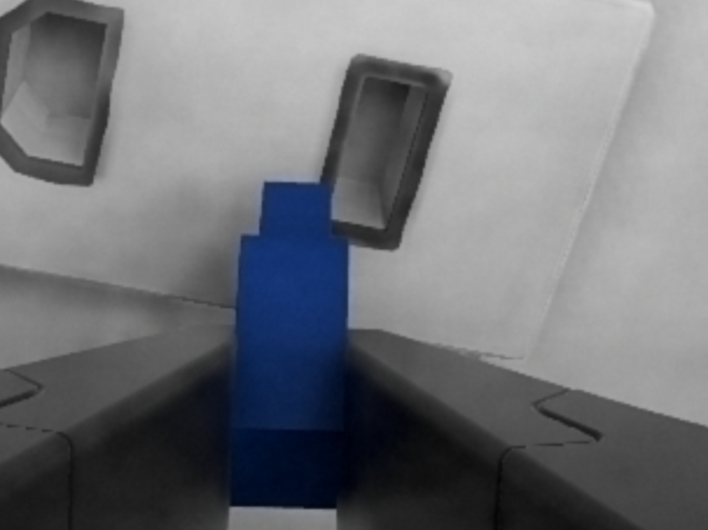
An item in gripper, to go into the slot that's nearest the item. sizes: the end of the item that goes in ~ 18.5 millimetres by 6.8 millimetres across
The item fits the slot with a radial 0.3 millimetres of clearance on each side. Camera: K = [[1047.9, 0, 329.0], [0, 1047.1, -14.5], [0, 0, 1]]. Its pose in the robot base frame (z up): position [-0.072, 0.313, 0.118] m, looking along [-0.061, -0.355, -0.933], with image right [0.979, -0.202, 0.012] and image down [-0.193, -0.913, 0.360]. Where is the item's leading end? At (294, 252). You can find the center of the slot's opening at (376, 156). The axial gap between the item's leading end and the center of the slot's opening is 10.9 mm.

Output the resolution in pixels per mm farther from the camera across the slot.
7.7
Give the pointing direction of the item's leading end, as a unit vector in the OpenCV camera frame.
[0.00, -0.46, 0.89]
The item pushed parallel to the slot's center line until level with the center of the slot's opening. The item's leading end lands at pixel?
(296, 195)
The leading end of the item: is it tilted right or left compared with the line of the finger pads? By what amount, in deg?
0 degrees
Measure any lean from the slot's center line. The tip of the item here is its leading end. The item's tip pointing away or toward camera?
toward
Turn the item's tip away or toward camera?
away
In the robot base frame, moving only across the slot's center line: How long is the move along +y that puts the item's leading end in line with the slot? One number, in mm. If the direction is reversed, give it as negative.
3.1
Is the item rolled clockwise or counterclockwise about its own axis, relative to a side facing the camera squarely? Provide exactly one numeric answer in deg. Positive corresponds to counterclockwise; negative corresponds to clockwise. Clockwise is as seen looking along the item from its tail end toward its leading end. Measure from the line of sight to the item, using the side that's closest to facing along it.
0
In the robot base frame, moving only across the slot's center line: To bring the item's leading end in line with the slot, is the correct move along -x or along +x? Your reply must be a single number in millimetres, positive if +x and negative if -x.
9.9
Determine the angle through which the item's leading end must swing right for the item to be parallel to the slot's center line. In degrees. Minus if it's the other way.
-1
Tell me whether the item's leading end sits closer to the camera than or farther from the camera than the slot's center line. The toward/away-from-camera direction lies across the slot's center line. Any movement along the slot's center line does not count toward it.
Farther
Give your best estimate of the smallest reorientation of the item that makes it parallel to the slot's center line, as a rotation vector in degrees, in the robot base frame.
[-6, 2, 0]
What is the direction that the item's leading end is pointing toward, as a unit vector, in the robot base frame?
[0.03, 0.11, -0.99]
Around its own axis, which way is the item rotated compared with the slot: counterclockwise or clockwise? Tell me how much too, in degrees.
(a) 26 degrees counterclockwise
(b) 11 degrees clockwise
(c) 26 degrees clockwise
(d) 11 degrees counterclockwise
d
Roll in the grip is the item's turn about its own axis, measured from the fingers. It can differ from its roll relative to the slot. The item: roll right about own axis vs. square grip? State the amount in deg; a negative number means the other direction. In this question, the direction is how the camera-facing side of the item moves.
0
